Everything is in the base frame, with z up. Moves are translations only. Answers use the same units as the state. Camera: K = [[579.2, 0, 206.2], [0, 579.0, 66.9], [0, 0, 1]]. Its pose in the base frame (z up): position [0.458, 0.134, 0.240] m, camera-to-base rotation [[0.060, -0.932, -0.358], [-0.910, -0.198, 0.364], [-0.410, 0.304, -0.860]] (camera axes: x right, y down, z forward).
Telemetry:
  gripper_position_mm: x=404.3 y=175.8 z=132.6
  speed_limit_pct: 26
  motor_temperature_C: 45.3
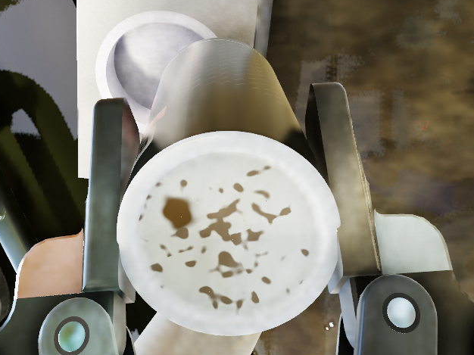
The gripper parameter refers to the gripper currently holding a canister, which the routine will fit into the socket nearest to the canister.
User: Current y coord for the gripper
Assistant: 175.8

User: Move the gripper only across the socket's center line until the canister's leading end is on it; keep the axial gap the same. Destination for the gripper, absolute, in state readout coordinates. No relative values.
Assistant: x=405.6 y=194.3 z=139.3
